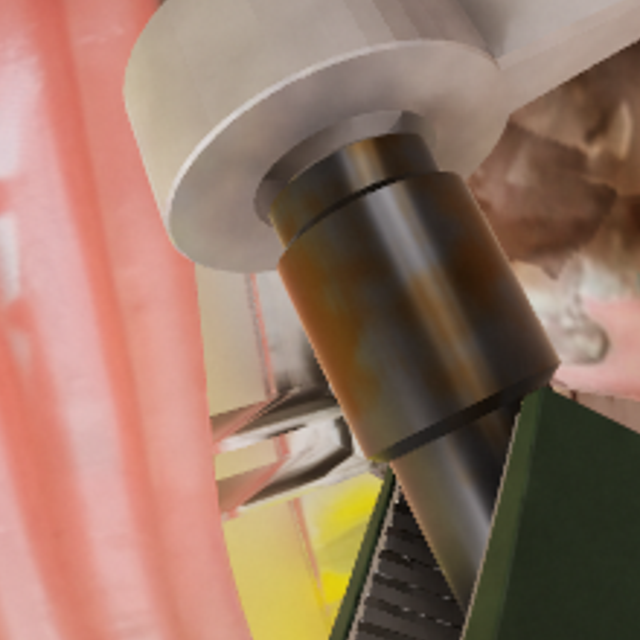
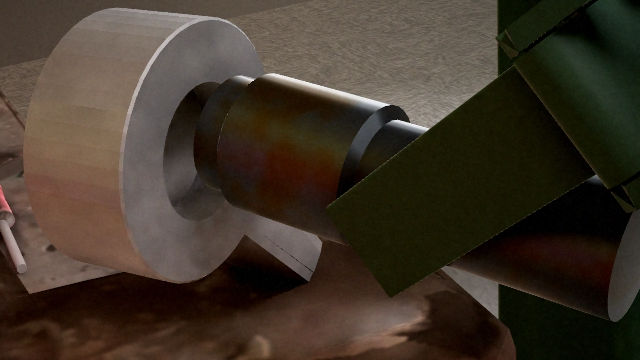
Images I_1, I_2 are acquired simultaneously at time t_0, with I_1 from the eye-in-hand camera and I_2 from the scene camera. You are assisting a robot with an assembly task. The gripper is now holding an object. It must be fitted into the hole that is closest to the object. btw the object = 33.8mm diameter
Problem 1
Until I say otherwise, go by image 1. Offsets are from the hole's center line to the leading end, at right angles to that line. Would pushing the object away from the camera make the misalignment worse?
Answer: No
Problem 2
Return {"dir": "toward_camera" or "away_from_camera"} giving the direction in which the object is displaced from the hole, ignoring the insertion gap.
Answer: {"dir": "toward_camera"}
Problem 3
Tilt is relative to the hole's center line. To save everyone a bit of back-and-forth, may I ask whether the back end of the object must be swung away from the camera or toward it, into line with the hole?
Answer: Toward
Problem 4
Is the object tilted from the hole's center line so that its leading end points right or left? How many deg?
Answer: left, 1 degree
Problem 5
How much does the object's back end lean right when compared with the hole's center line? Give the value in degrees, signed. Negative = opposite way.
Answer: 1
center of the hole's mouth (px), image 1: (347, 174)
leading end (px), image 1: (344, 172)
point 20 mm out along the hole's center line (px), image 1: (393, 270)
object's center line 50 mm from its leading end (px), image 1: (481, 446)
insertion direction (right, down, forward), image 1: [-0.41, -0.85, 0.33]
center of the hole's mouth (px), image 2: (204, 151)
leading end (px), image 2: (224, 130)
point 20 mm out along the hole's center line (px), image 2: (274, 163)
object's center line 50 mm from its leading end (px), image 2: (399, 184)
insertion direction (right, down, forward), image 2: [-0.88, -0.15, 0.45]
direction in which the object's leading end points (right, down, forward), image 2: [-0.83, -0.26, 0.49]
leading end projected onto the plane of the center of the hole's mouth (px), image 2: (214, 129)
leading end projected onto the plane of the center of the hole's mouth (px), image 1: (337, 159)
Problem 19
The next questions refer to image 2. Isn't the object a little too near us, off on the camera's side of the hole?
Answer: No
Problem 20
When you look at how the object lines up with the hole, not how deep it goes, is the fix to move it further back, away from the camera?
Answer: No
